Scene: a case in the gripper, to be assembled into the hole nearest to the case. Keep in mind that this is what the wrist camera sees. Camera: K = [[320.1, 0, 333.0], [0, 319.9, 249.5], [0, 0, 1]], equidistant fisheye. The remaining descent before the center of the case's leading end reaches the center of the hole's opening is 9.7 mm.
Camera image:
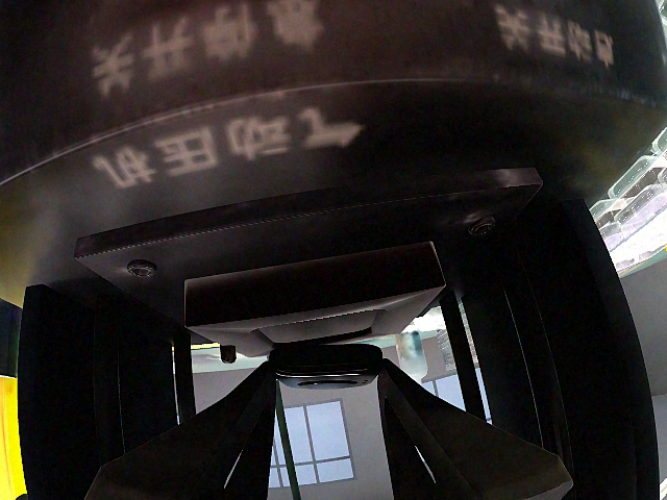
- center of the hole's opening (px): (321,334)
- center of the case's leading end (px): (326,357)
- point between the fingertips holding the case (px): (326,373)
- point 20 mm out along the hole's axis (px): (329,384)
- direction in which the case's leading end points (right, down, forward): [-0.04, -0.86, 0.51]
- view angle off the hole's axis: 79°
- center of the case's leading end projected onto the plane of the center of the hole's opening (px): (322,333)
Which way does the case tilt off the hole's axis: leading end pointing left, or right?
right
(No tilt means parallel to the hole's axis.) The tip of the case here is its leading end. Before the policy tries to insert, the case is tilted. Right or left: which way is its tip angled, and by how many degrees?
Right, 8 degrees
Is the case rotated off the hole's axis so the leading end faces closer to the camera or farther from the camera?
farther
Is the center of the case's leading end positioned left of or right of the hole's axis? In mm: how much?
right, 0.6 mm
